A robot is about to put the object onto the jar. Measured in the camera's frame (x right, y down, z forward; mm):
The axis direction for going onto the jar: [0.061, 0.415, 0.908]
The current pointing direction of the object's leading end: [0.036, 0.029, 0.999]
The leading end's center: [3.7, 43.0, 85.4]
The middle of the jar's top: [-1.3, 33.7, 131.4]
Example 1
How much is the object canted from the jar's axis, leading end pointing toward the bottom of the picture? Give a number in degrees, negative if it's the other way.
-23

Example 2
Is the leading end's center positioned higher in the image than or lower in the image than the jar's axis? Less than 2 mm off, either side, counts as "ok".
Lower

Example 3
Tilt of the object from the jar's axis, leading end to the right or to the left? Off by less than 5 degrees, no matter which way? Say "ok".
ok

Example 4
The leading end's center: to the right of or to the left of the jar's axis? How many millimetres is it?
7.3 mm right
